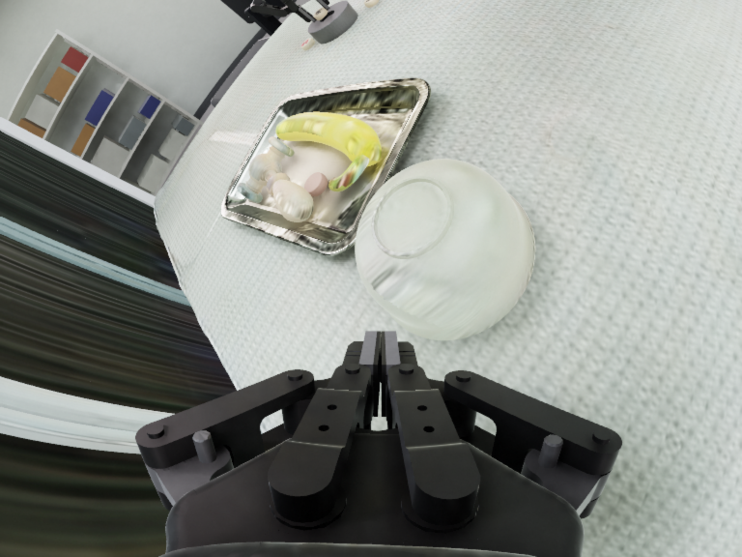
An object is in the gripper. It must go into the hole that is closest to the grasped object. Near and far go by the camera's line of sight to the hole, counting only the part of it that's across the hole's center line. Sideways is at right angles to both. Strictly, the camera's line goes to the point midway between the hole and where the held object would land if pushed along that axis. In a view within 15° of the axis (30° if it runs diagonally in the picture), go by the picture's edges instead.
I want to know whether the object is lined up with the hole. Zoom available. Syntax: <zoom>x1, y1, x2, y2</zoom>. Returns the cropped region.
<zoom>290, 0, 390, 100</zoom>
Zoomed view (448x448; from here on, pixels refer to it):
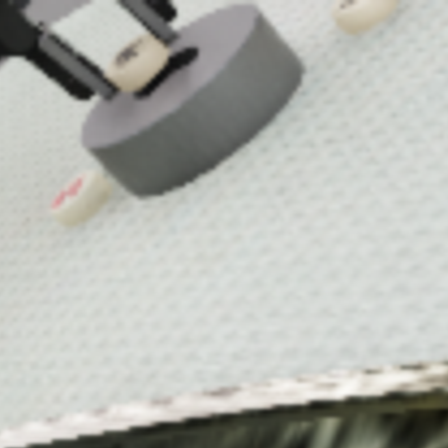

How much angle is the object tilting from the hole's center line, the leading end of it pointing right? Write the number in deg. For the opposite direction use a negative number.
5.1

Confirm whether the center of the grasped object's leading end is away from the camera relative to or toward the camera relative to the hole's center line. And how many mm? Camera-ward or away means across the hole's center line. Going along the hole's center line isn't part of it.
Hard to tell from this view: somewhere between 6.0 mm toward and 18.0 mm away. A closer look or another angle would help.
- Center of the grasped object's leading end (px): [147, 71]
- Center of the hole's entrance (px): [166, 72]
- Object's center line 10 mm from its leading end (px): [129, 54]
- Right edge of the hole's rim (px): [198, 47]
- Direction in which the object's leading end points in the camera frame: [0.61, 0.24, 0.76]
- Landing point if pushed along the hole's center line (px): [154, 78]
